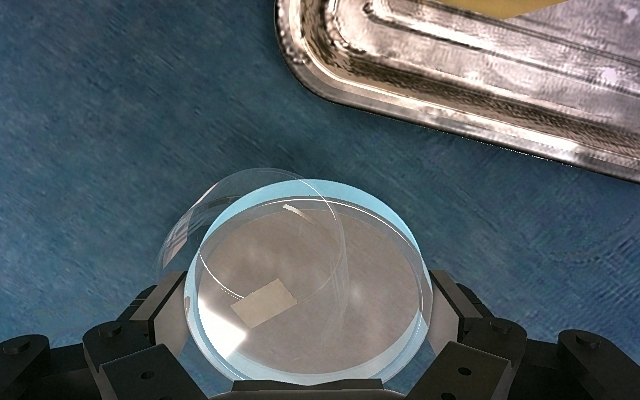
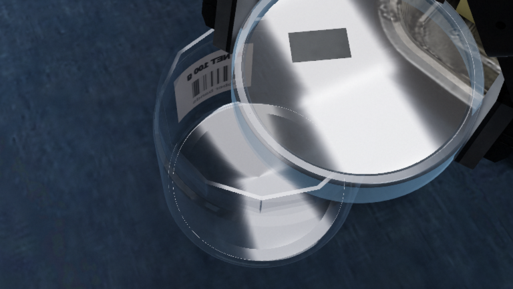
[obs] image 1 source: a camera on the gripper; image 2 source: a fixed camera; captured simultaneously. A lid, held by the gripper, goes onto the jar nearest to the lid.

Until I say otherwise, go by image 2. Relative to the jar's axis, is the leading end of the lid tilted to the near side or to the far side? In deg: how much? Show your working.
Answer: If it were straight, the lid would be seen about 34° from end-on
It's seen about 29° from end-on
Its tail end leans 34 - 29 = 5° to the near side, so its leading end points to the far side
Final answer: 5 degrees to the far side
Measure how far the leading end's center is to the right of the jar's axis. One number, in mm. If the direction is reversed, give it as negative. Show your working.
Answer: Leading end at (351, 88), jar at (265, 101)
Gap along the axis ≈ 9.0 mm
Pushed straight on, it lands at (347, 101)
Its miss has a component of 80.7 px right
Scale that way ≈ 2.8 px/mm
Offset = 80.7 / 2.8 = 28.8 mm
Final answer: 28.8
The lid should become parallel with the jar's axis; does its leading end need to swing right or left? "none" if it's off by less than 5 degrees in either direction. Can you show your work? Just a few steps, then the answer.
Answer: Leading end at (351, 88)
10 mm back along its center line: (355, 74)
If it were straight, that would be at (356, 71)
The difference has a component of 0.2 px left
At about 3.01 px/mm, that's 0.2 / 3.01 = 0.1 mm
Its tail end leans asin(0.1 / 10) = 1° that way, so its leading end points right
Final answer: none
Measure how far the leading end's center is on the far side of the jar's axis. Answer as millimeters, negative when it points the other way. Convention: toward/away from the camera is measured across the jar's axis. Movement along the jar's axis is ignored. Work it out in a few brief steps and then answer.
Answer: Image 2: leading end at (351, 88), jar at (265, 101)
Image 1: leading end at (309, 287), jar at (245, 305)
Let g be the gap along the axis, d the offset away from image 2's camera, and s the offset to the right in image 2
s ≈ 28.8 mm
In image 2 it looks 7.3 mm out along the axis: 0.52 g + 0.85 d - 0.09 s = 7.3
In image 1 it looks -13.1 mm out along the axis: 0.55 g - 0.68 d - 0.48 s = -13.1
Solving: g = 8.9 mm, d = 6.2 mm
Final answer: 6.2
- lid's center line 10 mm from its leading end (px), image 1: (308, 303)
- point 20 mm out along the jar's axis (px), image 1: (234, 336)
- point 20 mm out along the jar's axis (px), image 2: (268, 69)
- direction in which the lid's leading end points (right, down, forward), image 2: [-0.01, 0.39, 0.92]
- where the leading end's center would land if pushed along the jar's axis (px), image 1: (310, 275)
